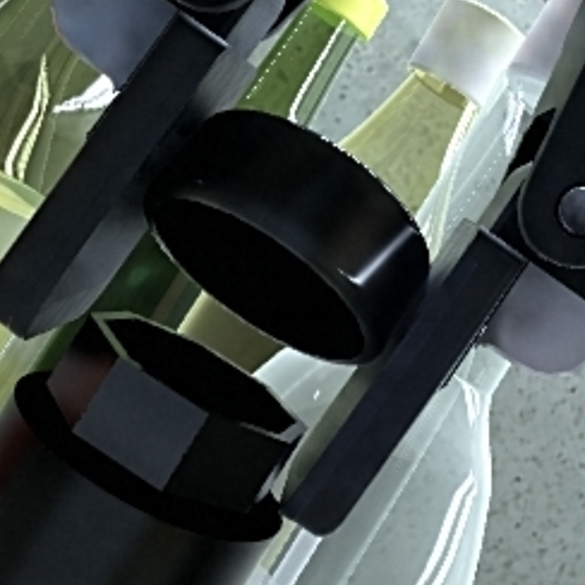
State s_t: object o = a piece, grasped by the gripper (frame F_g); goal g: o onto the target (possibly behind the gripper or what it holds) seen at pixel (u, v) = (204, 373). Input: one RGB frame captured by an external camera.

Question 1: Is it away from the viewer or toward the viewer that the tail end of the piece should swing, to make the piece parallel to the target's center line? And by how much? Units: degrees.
toward, 26°

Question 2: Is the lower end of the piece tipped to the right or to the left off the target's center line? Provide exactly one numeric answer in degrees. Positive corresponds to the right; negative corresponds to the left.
-4
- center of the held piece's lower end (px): x=257, y=284
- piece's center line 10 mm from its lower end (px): x=305, y=220
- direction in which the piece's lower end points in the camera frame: [-0.48, 0.74, -0.47]
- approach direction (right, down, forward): [-0.53, 0.85, -0.03]
